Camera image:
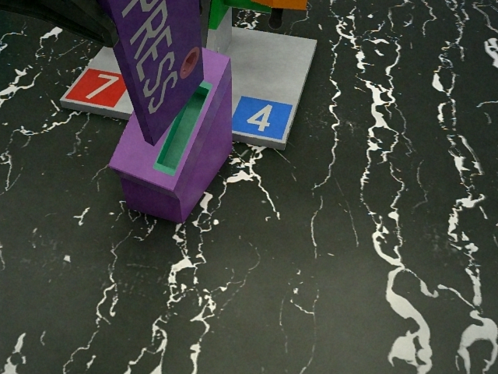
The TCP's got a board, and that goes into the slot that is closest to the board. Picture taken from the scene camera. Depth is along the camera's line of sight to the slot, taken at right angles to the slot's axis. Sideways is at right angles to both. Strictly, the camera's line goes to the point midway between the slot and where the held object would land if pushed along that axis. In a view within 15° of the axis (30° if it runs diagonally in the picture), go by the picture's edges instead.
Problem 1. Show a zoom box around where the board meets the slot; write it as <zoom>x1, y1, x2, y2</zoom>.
<zoom>100, 0, 360, 260</zoom>
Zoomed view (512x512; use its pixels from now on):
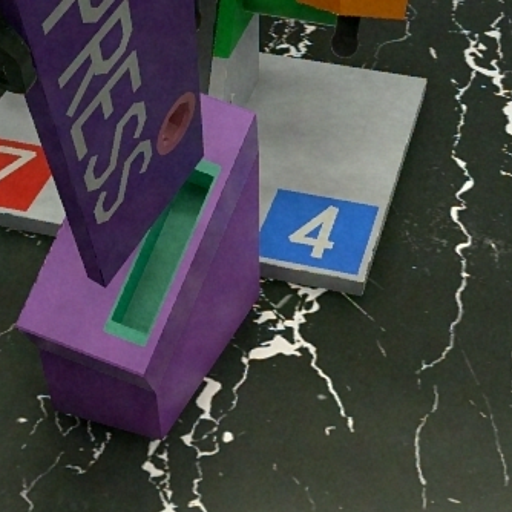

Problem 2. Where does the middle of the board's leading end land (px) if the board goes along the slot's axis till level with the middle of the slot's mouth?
(162, 253)

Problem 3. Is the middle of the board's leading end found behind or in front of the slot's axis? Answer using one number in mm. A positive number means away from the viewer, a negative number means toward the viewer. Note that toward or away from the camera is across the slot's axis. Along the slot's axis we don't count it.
-1.6

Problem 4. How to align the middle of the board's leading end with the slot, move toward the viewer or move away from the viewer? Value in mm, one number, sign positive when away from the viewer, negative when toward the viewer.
1.6

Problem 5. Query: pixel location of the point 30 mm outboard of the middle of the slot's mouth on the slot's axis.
(150, 213)

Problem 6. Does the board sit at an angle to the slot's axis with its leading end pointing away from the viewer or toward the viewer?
Toward

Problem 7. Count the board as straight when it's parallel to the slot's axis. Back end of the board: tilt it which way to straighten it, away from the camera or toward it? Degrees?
Toward the camera, 6°

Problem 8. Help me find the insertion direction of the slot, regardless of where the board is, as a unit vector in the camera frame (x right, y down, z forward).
[0.00, 0.19, 0.98]

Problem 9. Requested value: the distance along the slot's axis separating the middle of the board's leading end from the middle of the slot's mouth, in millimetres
33.6 mm

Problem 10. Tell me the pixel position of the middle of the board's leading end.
(147, 215)

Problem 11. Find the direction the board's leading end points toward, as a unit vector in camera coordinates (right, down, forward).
[-0.05, 0.33, 0.94]

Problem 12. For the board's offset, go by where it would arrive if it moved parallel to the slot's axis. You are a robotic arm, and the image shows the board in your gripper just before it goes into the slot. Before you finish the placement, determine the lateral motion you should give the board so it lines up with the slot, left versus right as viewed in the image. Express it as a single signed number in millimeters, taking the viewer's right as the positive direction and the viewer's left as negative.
+0.8 mm

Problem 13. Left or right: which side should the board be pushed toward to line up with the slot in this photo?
right

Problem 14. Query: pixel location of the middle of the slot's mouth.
(163, 247)

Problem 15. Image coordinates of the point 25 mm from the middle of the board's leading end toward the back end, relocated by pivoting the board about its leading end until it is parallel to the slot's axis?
(133, 180)

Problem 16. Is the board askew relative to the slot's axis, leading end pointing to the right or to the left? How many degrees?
Left, 5°

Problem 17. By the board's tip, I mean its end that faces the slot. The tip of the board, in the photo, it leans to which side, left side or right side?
left

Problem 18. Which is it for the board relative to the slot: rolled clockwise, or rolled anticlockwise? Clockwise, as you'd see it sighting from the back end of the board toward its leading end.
Clockwise

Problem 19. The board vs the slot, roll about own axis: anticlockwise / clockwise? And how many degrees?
Clockwise, 10°

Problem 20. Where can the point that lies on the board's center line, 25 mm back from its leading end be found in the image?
(138, 167)

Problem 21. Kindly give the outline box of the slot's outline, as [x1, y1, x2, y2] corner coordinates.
[110, 163, 214, 334]
